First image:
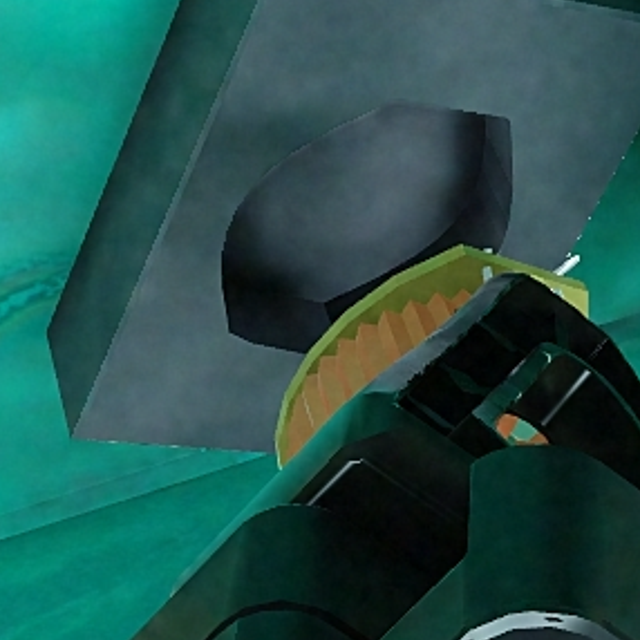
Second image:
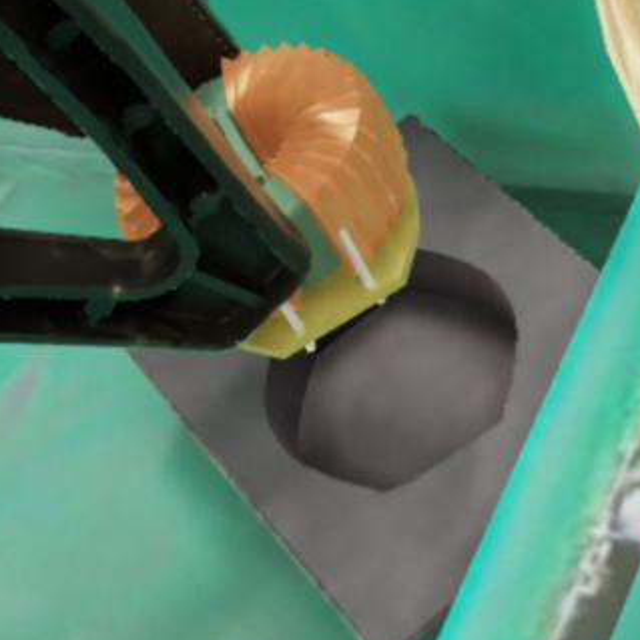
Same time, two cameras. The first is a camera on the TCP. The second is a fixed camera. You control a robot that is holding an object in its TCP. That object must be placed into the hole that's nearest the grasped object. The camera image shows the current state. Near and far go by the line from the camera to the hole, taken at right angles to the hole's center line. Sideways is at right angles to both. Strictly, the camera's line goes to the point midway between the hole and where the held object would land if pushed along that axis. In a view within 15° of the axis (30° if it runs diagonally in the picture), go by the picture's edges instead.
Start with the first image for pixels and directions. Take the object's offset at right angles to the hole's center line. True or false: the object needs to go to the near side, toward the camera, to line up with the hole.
False
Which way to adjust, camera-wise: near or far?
Far.
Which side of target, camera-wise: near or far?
Near.
